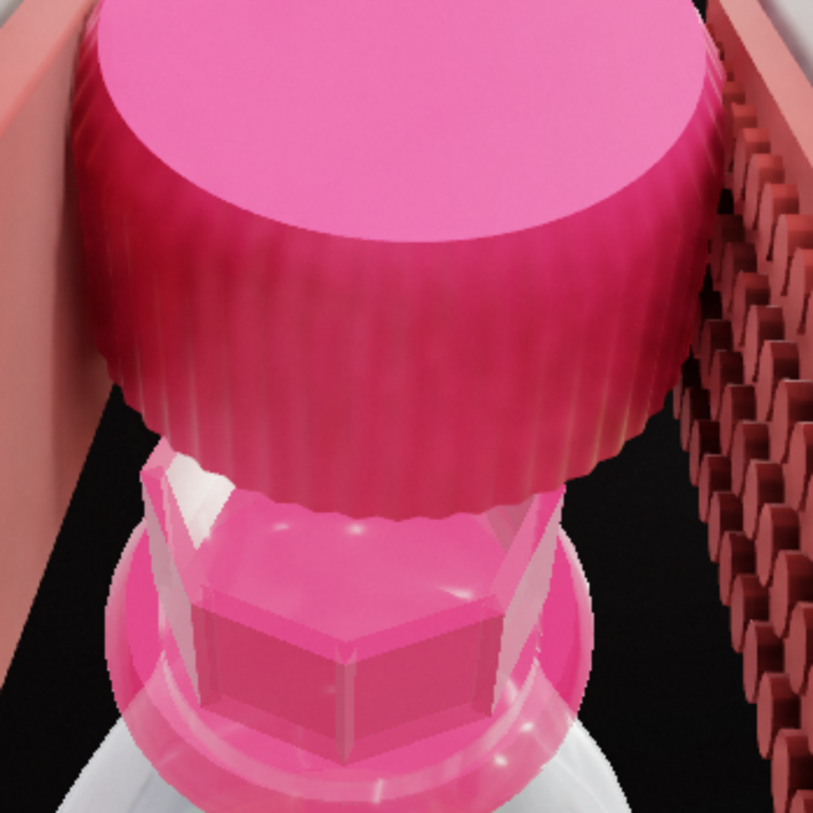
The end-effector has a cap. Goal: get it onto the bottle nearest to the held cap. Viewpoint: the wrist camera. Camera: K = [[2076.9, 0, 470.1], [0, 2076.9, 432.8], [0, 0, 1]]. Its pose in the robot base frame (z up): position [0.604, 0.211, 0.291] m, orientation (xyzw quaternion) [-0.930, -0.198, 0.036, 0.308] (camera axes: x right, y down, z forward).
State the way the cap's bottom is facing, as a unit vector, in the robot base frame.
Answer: [0.03, -0.08, -1.00]
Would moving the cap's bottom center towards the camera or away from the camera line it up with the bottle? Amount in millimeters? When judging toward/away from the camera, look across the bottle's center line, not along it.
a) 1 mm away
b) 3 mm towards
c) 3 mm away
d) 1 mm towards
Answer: c
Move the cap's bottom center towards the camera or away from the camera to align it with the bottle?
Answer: away
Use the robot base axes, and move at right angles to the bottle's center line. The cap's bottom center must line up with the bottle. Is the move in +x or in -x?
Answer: -x
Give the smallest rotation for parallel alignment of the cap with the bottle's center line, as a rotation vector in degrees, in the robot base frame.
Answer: [5, 2, 0]
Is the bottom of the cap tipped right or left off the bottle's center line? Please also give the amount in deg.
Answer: 0°
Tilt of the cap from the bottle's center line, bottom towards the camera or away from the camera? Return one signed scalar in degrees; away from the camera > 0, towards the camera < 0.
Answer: -5
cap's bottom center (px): (394, 285)
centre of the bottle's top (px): (353, 479)
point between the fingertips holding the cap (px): (399, 180)
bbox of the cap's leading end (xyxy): [90, 90, 692, 521]
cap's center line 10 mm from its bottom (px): (400, 134)
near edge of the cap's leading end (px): (389, 521)
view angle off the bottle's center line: 35°
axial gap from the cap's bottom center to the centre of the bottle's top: 21 mm
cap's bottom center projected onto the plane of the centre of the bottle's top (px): (384, 516)
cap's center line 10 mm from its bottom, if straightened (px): (399, 147)
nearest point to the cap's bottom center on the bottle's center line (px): (358, 245)
